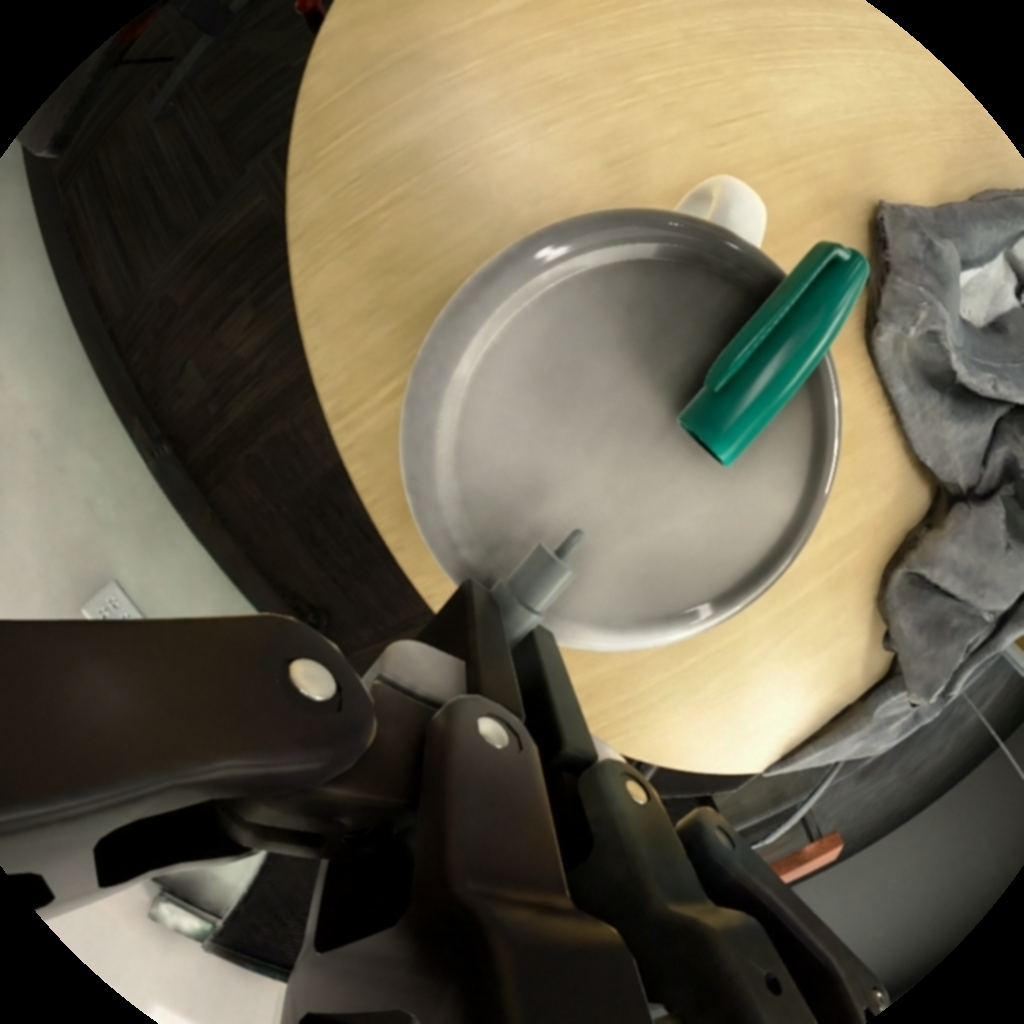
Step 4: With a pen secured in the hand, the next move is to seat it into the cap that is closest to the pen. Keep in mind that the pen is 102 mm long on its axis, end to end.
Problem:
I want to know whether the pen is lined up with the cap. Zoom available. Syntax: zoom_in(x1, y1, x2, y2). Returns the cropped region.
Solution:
zoom_in(400, 320, 790, 710)
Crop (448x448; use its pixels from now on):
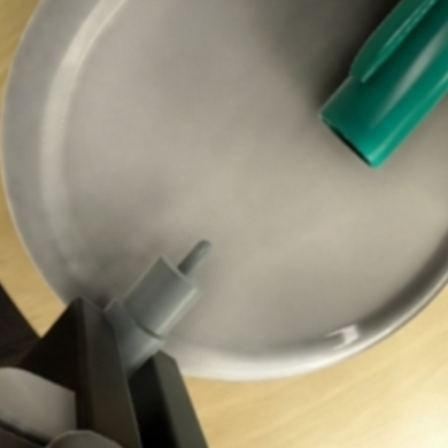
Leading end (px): (209,241)
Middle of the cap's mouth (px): (346,141)
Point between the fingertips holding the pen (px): (89,367)
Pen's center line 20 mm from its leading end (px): (130,331)
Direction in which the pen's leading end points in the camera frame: [0.63, -0.76, -0.15]
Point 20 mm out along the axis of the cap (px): (258,234)
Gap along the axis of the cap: 26 mm
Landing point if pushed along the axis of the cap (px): (324,120)
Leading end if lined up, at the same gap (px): (231,262)
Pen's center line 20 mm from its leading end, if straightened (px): (131,320)

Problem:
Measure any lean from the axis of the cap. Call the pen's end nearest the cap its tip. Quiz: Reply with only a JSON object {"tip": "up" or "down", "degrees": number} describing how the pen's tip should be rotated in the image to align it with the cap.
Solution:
{"tip": "down", "degrees": 3.9}

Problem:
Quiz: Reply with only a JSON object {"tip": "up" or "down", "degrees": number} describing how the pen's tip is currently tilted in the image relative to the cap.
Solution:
{"tip": "up", "degrees": 3.9}

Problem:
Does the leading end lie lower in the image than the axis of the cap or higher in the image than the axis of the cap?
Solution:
Higher

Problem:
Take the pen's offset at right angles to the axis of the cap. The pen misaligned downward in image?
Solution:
No

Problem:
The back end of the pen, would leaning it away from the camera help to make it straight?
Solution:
Yes

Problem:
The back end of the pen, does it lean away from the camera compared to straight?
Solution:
No

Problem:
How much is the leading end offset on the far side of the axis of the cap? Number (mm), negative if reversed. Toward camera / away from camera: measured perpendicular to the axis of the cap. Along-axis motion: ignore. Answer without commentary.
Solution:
0
